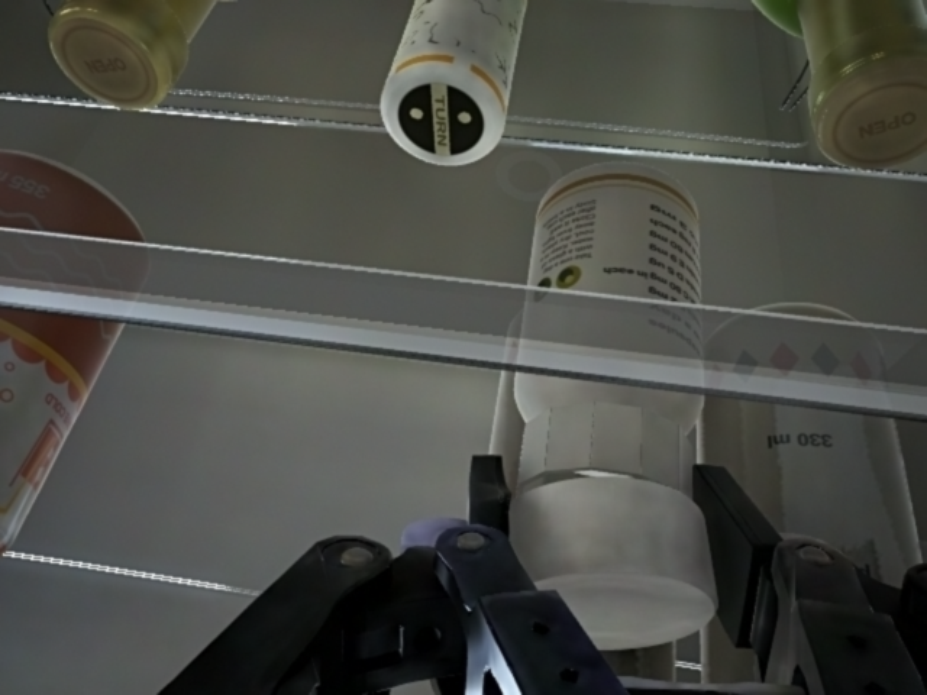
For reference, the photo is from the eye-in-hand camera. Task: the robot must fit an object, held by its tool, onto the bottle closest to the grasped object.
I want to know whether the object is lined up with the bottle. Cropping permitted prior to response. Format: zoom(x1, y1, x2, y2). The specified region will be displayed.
zoom(420, 405, 710, 695)
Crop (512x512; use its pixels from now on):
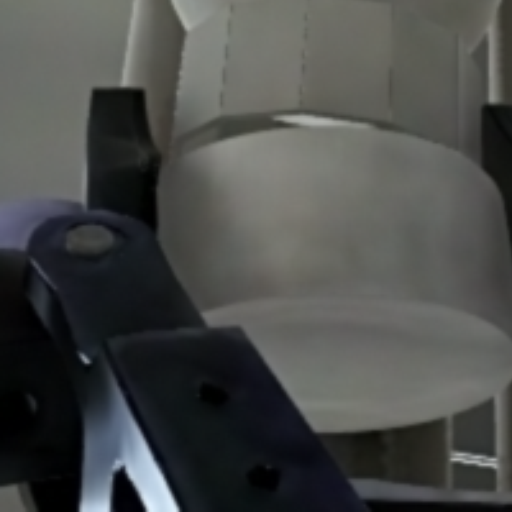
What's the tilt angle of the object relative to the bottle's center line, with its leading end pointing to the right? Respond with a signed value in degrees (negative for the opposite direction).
-8
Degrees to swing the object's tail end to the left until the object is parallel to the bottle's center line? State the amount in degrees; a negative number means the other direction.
8
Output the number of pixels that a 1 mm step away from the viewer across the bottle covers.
3.1
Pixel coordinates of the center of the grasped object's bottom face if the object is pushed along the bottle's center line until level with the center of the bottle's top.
[316, 178]
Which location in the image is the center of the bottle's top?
[319, 179]
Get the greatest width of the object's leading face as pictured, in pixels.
371 px
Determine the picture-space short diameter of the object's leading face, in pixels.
168 px
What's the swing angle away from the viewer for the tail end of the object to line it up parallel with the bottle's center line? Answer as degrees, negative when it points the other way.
6
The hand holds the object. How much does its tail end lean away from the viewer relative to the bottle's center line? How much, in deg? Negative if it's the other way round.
-6
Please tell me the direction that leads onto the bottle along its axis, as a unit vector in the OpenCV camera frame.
[0.16, -0.83, 0.54]
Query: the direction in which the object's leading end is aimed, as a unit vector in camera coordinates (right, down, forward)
[0.04, -0.76, 0.65]
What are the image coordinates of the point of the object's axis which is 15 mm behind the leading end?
[323, 338]
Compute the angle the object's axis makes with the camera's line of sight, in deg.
64 degrees
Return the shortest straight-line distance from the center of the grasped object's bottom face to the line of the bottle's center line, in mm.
0.4 mm
